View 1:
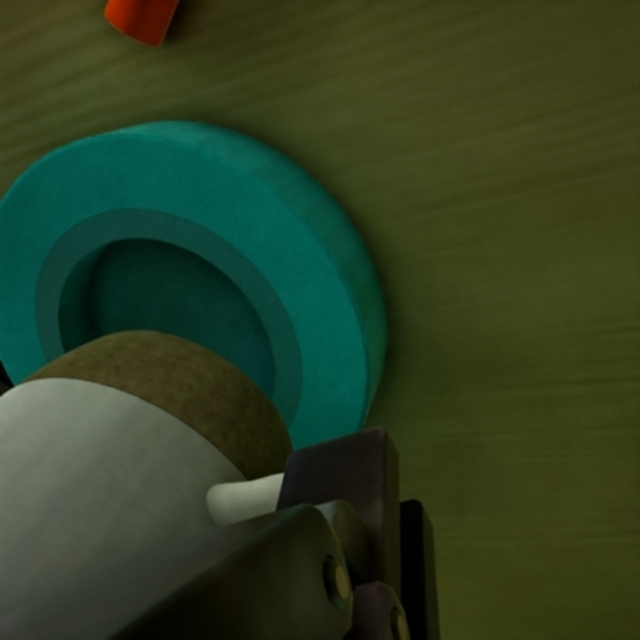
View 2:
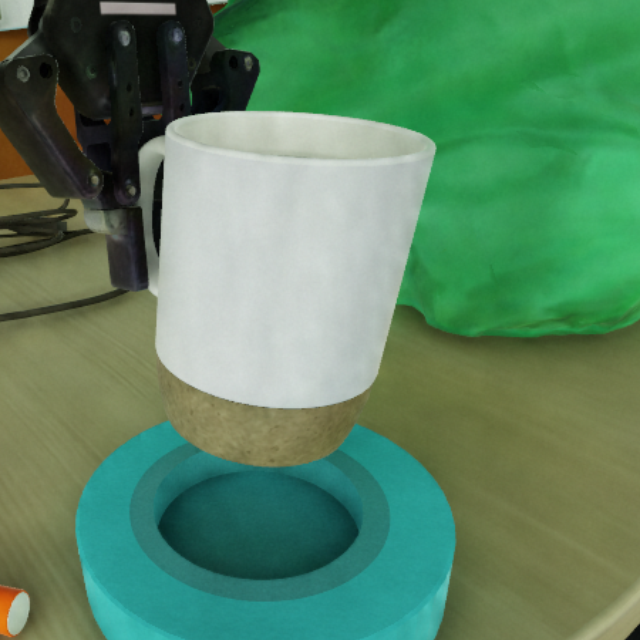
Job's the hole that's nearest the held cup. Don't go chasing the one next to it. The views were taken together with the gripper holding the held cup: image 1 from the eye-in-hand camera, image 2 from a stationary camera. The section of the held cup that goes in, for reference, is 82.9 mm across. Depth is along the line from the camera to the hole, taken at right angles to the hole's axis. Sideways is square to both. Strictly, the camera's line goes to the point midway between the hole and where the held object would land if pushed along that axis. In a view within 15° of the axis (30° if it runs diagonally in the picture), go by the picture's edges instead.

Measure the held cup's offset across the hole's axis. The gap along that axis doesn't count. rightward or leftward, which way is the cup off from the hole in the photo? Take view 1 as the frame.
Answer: rightward

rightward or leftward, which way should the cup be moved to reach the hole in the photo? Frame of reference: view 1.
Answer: leftward

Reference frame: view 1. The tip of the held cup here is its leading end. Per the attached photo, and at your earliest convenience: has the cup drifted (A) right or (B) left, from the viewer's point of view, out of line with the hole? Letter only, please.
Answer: A

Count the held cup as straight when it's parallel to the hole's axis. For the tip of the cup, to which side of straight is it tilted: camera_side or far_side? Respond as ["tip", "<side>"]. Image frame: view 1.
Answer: ["tip", "camera_side"]

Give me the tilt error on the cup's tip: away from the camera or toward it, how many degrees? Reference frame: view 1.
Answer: Toward the camera, 7°

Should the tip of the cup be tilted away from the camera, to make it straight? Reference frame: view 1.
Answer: Yes
